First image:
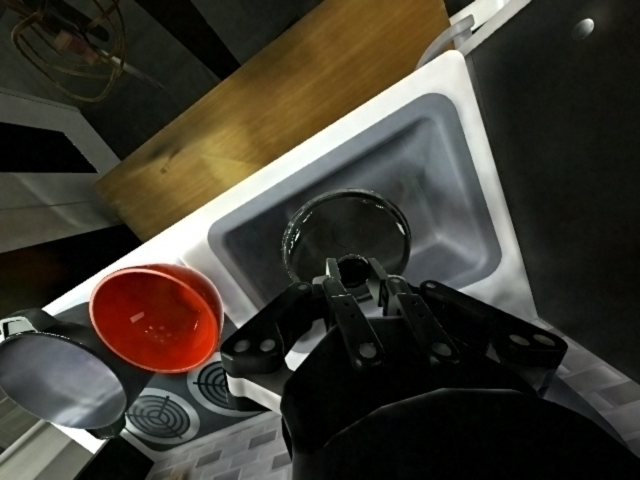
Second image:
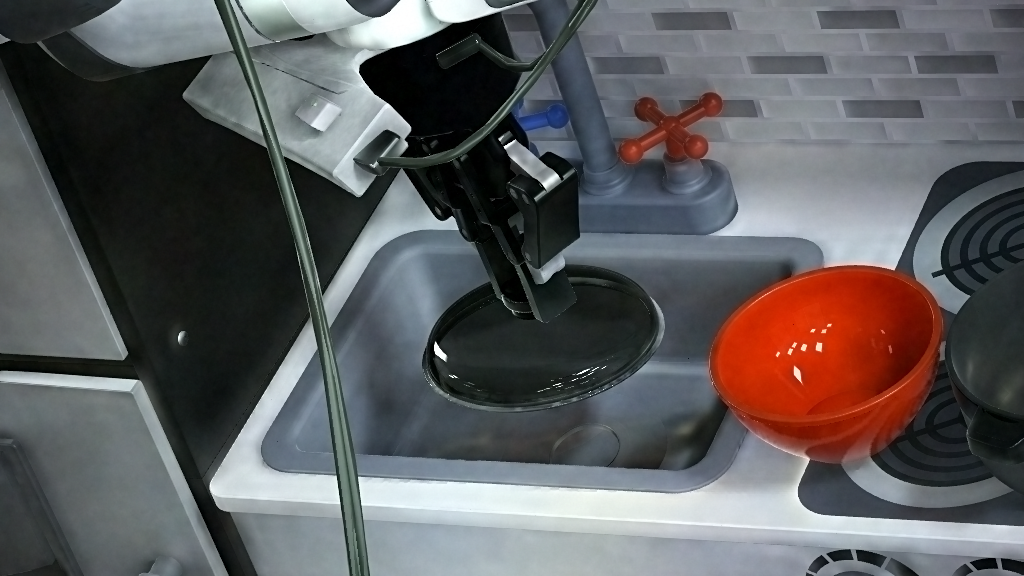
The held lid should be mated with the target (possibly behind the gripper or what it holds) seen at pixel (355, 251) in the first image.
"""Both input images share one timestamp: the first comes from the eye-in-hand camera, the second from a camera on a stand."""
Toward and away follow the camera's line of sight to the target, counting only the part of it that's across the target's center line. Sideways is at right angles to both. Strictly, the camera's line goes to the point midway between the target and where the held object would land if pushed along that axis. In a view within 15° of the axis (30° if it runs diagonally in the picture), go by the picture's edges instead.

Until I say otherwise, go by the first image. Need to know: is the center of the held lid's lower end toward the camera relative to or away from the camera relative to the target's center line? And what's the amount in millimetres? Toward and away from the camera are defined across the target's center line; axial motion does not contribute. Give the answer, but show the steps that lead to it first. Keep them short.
The first image: leading end at (346, 251), target at (355, 251)
The second image: leading end at (543, 346), target at (542, 352)
Let g be the gap along the axis, d the offset away from the first image's camera, and s the offset to the right in the first image
s ≈ -8.7 mm
In the first image it looks -2.4 mm out along the axis: 0.39 g + 0.92 d + 0.05 s = -2.4
In the second image it looks 2.5 mm out along the axis: 0.8 g + 0.44 d + 0.41 s = 2.5
Solving: g = 11.4 mm, d = -7.0 mm
So: toward, 7.0 mm
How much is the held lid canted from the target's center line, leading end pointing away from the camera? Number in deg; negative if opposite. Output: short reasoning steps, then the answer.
If it were straight, the held lid would be seen about 22° from end-on
It's seen about 31° from end-on
Its tail end leans 31 - 22 = 9° away from the camera, so its leading end points toward the camera
So: -9
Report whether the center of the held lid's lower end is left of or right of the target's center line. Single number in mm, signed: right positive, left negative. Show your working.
Leading end at (346, 251), target at (355, 251)
Gap along the axis ≈ 11.4 mm
Pushed straight in, it lands at (345, 247)
Its miss has a component of 8.7 px left
Scale that way ≈ 1.0 px/mm
Offset = 8.7 / 1.0 = 8.7 mm
So: -8.7
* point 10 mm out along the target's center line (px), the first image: (356, 254)
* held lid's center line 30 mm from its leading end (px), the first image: (351, 270)
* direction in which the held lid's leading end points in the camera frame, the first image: [-0.02, -0.44, 0.90]
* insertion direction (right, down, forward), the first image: [0.02, -0.31, 0.95]
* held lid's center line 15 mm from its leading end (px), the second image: (537, 320)
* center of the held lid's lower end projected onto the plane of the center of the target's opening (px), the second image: (549, 363)
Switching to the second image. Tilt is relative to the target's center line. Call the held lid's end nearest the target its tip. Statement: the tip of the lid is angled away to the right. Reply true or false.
false
